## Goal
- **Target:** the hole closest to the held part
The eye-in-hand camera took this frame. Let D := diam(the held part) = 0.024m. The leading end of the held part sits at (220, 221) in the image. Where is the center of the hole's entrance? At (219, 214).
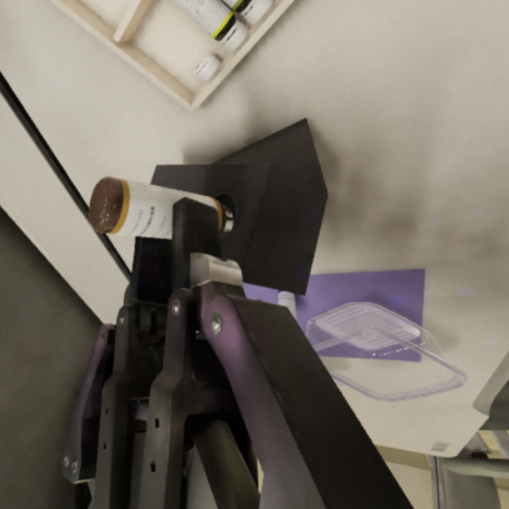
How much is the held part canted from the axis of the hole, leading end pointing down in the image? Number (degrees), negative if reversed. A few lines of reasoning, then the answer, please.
Leading end at (220, 221)
50 mm back along its center line: (143, 209)
If it were straight, that would be at (143, 194)
The difference has a component of 14.0 px down in the image
At about 2.17 px/mm, that's 14.0 / 2.17 = 6.5 mm
Its tail end leans asin(6.5 / 50) = 7° that way, so its leading end points up in the image
So: -7
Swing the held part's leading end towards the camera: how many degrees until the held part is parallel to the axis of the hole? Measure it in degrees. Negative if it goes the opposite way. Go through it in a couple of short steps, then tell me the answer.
Leading end at (220, 221)
50 mm back along its center line: (143, 209)
If it were straight, that would be at (143, 194)
The difference has a component of 4.1 px closer to the camera
At about 0.91 px/mm, that's 4.1 / 0.91 = 4.5 mm
Its tail end leans asin(4.5 / 50) = 5° that way, so its leading end points farther from the camera
So: 5
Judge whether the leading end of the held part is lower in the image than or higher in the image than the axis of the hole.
Lower
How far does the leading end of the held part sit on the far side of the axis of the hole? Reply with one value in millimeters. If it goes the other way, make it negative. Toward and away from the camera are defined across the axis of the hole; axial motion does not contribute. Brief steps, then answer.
Leading end at (220, 221), hole at (219, 214)
Gap along the axis ≈ 11.9 mm
Pushed straight in, it lands at (236, 226)
Its miss has a component of 19.1 px closer to the camera
Scale that way ≈ 1.12 px/mm
Offset = 19.1 / 1.12 = 17.1 mm
So: -17.1
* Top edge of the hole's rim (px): (226, 194)
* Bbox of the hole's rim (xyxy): [205, 194, 235, 236]
